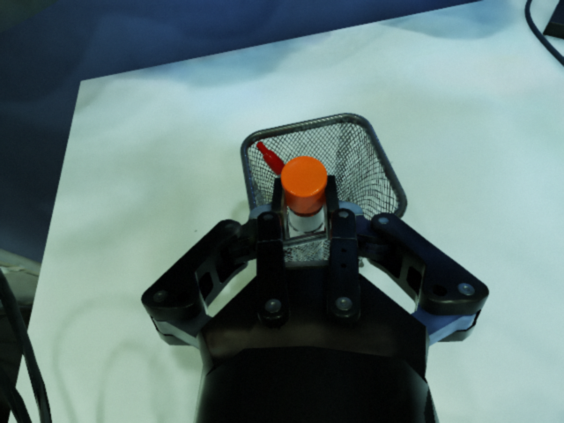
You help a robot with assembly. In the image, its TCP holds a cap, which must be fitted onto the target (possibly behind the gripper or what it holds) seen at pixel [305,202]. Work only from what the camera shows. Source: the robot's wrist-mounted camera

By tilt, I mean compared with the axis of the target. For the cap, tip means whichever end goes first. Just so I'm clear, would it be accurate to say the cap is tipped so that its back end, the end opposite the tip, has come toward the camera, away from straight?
Yes

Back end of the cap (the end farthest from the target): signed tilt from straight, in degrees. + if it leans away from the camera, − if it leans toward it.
-10°

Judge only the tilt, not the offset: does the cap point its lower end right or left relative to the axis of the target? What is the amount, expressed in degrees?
right, 1°

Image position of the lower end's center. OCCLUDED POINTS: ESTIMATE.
[305, 194]

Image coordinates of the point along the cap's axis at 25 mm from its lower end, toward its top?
[303, 175]

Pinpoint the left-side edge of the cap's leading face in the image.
[283, 195]

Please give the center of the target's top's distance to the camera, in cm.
21.9 cm

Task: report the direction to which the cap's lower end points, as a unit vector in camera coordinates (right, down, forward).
[0.09, 0.38, 0.92]

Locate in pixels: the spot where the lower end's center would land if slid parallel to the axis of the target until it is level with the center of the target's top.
[305, 202]

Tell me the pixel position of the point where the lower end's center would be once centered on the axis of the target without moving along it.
[305, 193]
